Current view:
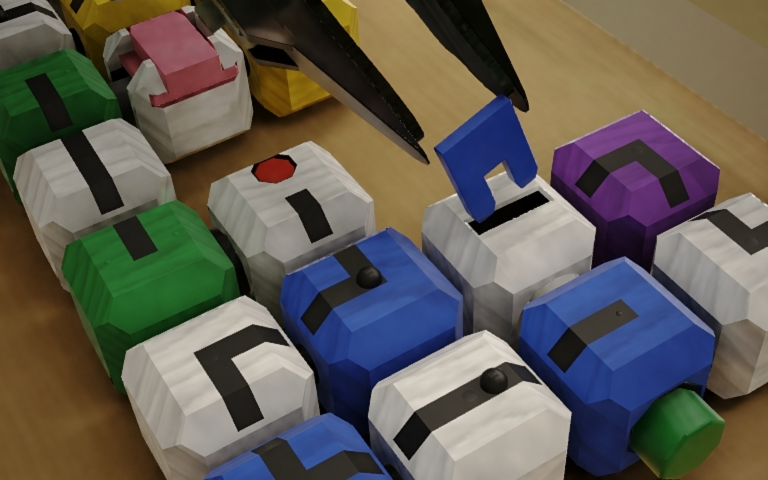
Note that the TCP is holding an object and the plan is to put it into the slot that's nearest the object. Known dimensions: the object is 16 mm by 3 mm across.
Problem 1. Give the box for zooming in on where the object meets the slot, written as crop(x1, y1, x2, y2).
crop(380, 80, 590, 290)
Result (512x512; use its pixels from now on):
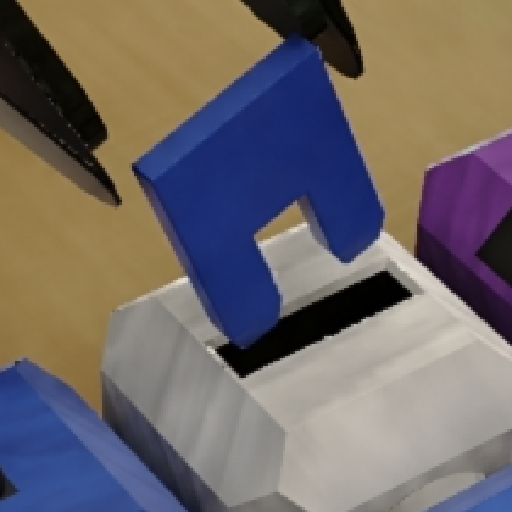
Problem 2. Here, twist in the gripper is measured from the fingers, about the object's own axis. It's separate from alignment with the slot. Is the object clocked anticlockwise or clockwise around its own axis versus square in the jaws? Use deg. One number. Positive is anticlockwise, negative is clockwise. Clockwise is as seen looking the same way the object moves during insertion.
0.9
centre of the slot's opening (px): (315, 317)
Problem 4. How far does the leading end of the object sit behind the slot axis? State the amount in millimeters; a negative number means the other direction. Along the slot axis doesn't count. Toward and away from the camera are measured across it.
-0.4
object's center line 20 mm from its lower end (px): (232, 125)
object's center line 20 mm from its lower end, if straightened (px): (317, 91)
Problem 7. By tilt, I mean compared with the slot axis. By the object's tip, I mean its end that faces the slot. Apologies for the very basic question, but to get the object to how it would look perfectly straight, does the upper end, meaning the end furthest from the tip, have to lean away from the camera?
Yes
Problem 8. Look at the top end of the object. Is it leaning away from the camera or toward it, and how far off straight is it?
Toward the camera, 8.6 degrees
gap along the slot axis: 3.2 mm
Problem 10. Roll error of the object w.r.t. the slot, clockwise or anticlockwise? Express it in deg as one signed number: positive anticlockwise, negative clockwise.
2.0
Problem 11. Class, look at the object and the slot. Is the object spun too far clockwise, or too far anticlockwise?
anticlockwise
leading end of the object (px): (309, 290)
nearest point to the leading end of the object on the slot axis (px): (316, 288)
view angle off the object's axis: 41.7°
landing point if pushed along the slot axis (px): (308, 320)
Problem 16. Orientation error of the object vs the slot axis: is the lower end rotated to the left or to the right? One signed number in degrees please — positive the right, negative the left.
17.6
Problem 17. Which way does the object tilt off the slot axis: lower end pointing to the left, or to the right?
right
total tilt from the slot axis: 19.5°
